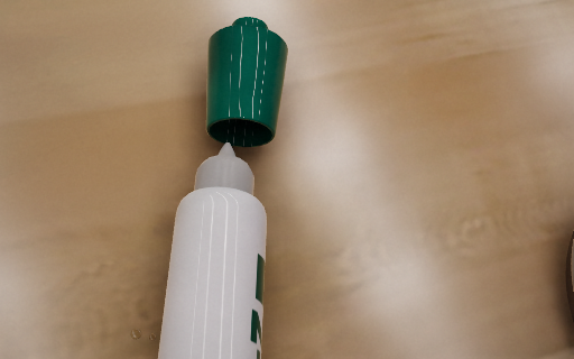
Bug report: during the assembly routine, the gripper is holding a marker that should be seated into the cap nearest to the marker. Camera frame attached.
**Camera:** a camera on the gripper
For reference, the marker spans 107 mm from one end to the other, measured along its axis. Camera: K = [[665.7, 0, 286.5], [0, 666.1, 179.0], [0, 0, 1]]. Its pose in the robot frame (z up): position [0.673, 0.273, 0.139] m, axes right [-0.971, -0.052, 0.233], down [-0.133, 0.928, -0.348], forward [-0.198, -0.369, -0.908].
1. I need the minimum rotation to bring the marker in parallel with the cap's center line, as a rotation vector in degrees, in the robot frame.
[-10, 0, 1]
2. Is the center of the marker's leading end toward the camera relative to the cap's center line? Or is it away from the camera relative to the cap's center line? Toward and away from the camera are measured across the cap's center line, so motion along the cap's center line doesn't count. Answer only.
Toward
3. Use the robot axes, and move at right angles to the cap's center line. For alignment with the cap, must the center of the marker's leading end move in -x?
Yes
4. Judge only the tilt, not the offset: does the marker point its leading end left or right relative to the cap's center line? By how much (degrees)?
0.7° left
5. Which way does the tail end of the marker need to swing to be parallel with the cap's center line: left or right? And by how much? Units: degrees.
0.7° left
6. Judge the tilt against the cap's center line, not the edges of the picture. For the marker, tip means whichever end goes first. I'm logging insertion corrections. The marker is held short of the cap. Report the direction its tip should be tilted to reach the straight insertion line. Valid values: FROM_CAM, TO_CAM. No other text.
TO_CAM
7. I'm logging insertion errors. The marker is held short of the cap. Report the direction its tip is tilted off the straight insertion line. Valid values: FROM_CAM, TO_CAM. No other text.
FROM_CAM
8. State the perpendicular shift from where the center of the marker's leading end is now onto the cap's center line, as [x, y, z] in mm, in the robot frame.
[-3.0, 0.0, -3.6]
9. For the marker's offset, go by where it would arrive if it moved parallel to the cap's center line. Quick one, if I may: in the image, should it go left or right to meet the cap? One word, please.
right
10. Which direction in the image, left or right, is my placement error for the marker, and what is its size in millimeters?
Left, 2.6 mm
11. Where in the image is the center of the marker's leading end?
(227, 143)
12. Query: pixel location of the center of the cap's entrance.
(240, 133)
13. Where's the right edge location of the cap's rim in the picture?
(272, 136)
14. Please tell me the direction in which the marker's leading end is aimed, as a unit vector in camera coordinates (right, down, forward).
[0.02, -0.85, 0.53]
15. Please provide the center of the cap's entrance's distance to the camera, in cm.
14.5 cm
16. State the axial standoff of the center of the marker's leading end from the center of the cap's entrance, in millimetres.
4.5
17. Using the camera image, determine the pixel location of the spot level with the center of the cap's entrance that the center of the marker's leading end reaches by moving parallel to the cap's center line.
(229, 124)
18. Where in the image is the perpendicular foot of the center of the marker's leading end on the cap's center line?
(239, 152)
